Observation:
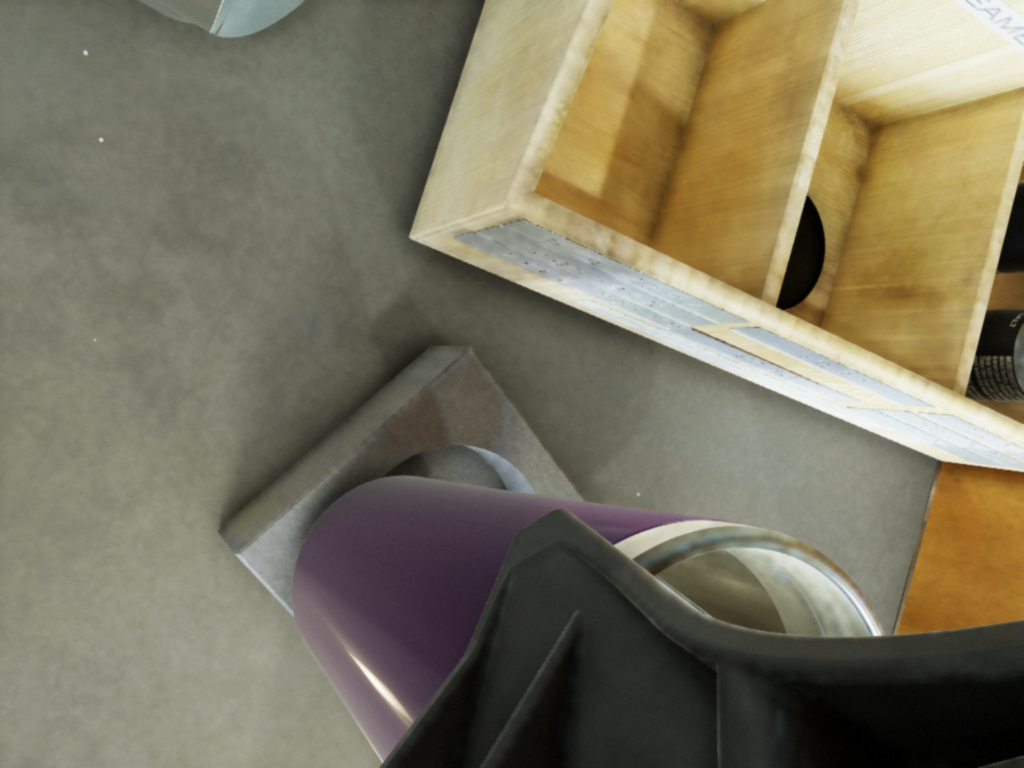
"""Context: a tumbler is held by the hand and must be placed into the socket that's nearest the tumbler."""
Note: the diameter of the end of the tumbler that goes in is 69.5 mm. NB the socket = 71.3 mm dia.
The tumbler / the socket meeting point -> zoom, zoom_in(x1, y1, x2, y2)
zoom_in(120, 198, 690, 768)
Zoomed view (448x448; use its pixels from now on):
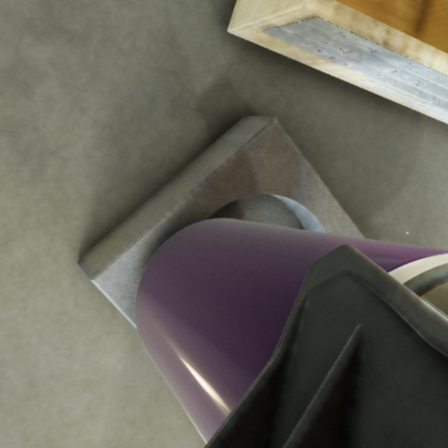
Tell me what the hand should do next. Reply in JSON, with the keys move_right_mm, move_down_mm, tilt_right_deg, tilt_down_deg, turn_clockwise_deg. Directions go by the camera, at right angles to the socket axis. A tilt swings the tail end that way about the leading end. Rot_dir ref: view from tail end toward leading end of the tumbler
{"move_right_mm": 21.5, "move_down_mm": -5.9, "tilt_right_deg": -1, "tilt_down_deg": 1, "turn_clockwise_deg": 0}
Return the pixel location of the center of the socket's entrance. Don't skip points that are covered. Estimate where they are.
(261, 277)
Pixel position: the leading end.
(217, 300)
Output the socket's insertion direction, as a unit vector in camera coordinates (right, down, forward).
[-0.44, -0.04, 0.90]
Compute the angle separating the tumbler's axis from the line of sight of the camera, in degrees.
24°
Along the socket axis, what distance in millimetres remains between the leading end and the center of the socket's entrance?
6 mm
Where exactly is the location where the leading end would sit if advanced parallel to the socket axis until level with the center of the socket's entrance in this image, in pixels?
(212, 297)
